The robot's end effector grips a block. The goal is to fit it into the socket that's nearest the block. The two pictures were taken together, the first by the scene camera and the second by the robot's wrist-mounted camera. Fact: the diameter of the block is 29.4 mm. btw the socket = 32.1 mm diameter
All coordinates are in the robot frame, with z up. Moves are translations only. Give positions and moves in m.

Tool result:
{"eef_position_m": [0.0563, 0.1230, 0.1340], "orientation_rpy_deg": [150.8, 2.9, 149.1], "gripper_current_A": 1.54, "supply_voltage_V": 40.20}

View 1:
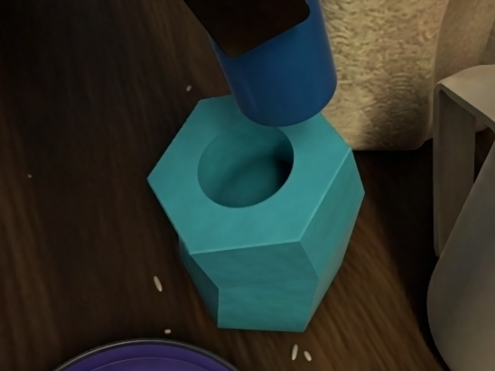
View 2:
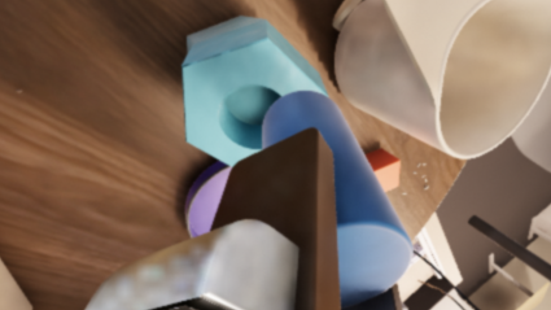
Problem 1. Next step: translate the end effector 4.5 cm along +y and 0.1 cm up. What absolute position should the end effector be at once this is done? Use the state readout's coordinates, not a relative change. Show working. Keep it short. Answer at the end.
Now at [0.0563, 0.1230, 0.1340]
Move by [0.0000, 0.0450, 0.0010]
x: 0.0563 + 0.0000 = 0.0563
y: 0.1230 + 0.0450 = 0.1680
z: 0.1340 + 0.0010 = 0.1350
Answer: [0.0563, 0.1680, 0.1350]
